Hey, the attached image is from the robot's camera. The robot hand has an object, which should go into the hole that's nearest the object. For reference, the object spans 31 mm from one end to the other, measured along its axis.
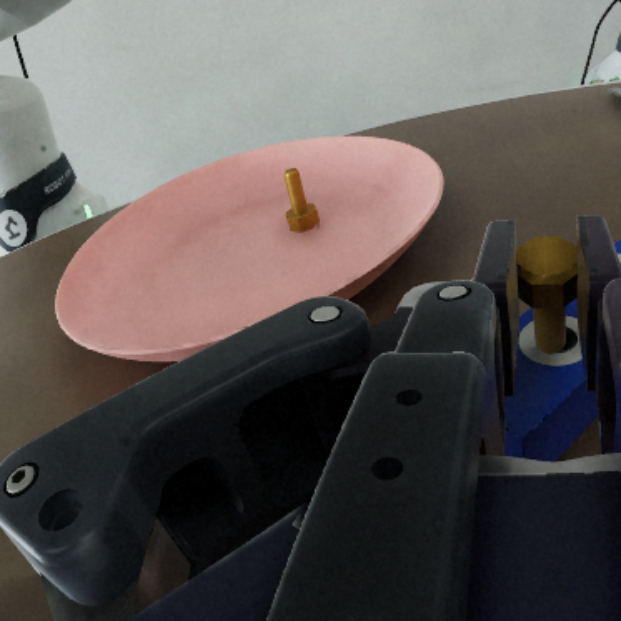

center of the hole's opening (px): [556, 338]
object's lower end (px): [550, 345]
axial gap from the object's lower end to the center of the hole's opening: 2.6 mm
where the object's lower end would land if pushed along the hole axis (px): [550, 352]
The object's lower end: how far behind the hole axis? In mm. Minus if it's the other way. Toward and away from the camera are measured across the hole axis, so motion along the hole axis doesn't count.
-5.5
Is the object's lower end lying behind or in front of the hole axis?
in front
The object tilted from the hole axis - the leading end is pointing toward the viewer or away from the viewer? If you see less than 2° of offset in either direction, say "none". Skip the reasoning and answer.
away
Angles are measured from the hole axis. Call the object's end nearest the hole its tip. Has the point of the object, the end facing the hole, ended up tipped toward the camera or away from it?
Away from it
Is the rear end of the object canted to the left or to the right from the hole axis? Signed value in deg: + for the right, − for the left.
0
